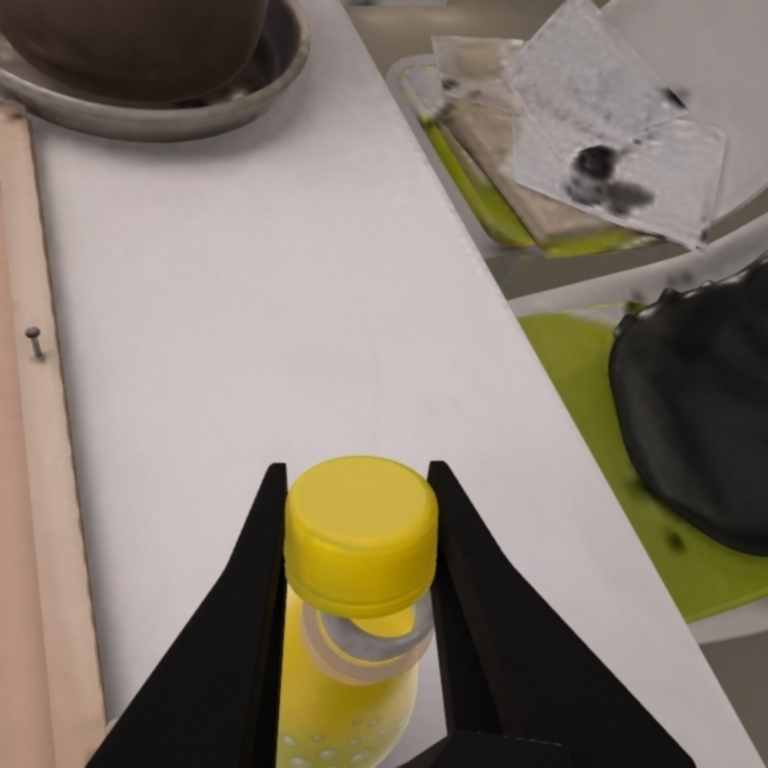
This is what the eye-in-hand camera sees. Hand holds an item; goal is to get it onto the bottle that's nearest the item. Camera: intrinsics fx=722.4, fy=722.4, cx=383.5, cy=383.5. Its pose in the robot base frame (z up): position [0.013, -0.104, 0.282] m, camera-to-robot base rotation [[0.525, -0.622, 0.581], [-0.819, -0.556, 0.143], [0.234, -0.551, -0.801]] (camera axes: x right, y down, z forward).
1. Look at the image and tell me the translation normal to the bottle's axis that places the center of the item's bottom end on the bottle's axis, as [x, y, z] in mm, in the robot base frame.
[4.3, -7.2, 0.0]
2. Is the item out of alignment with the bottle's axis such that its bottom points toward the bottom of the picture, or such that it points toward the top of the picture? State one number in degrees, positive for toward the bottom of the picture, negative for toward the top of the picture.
26
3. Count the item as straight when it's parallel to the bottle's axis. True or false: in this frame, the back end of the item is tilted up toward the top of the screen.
True
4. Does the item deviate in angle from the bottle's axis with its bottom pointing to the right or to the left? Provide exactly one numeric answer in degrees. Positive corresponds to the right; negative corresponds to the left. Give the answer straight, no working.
9
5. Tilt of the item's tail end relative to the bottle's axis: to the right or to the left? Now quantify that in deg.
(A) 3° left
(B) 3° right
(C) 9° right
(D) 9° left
D
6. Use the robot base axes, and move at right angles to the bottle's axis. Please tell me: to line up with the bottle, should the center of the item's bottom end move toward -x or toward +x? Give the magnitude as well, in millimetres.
4 mm +x
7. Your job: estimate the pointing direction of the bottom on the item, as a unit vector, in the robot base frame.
[-0.29, -0.38, -0.88]
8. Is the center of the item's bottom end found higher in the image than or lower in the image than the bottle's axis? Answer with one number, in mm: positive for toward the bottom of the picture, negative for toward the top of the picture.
0
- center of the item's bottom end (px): [359, 563]
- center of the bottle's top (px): [385, 587]
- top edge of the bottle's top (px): [385, 532]
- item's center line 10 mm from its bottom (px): [361, 526]
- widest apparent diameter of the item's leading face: 151 px
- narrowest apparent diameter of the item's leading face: 107 px
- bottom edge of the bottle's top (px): [385, 647]
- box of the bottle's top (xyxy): [328, 532, 440, 647]
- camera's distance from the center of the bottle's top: 16.6 cm
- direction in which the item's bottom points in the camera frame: [-0.05, 0.87, 0.48]
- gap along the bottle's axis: 12 mm
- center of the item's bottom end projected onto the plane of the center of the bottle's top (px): [348, 583]
